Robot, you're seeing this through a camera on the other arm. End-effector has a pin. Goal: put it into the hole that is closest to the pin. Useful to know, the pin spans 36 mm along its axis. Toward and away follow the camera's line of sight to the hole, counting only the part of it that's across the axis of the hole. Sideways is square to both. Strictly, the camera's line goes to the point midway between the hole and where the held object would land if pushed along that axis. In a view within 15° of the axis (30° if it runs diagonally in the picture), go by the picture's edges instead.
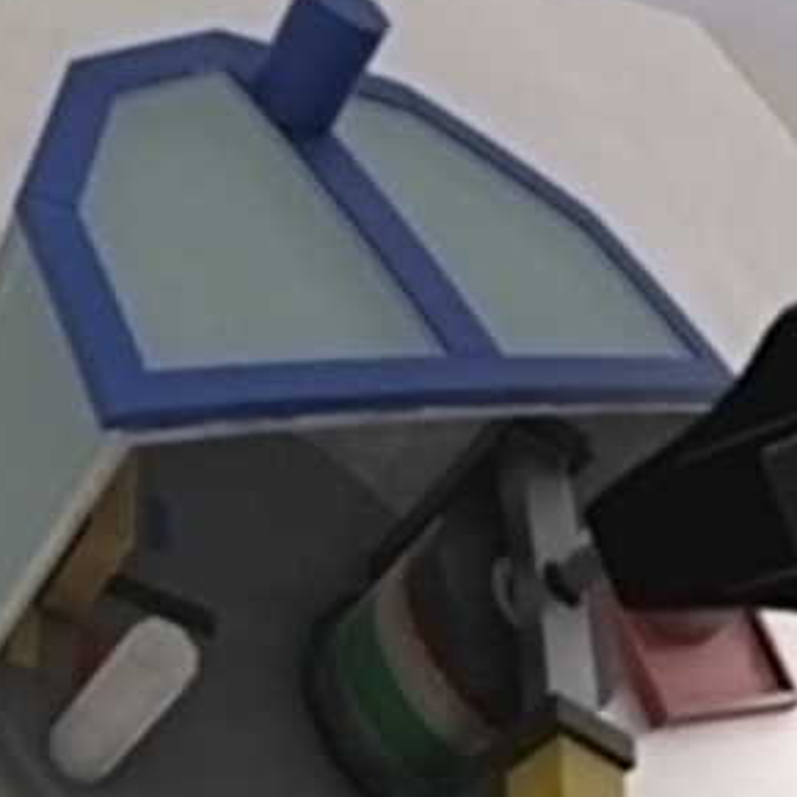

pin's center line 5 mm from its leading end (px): (584, 569)
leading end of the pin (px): (568, 579)
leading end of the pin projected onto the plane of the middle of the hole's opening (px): (562, 585)
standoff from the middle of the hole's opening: 2.3 mm

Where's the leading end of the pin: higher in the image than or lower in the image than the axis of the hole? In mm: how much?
0.2 mm lower

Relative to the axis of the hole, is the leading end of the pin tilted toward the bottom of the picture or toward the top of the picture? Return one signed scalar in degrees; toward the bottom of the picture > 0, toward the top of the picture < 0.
-8
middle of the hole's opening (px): (561, 584)
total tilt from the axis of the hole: 8°
